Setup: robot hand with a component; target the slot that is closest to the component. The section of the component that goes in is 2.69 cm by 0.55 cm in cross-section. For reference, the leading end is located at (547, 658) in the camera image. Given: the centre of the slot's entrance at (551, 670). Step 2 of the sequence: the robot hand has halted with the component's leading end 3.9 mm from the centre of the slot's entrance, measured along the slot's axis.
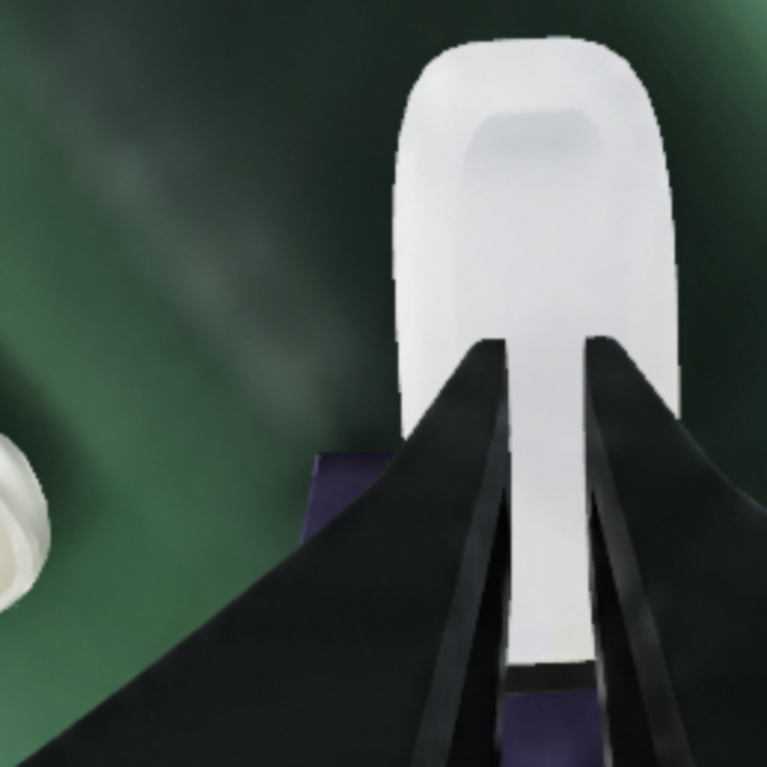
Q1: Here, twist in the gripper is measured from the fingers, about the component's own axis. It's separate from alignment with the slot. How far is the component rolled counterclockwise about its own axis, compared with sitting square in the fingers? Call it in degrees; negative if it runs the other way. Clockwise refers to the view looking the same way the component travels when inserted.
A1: 1
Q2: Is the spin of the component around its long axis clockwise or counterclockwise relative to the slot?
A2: Clockwise
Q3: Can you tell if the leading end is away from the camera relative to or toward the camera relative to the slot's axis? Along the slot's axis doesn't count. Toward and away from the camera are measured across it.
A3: Toward
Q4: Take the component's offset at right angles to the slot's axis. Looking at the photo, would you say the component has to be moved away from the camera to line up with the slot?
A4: Yes
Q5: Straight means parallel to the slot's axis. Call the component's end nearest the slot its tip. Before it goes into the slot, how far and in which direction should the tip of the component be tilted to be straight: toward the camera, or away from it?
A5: 4° away from the camera
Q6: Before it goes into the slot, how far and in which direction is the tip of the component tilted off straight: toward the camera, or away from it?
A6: 4° toward the camera
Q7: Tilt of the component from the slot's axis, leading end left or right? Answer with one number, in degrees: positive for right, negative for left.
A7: 1
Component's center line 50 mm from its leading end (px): (534, 228)
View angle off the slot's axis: 55°
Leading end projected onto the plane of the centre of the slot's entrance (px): (547, 685)
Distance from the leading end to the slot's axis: 3.0 mm
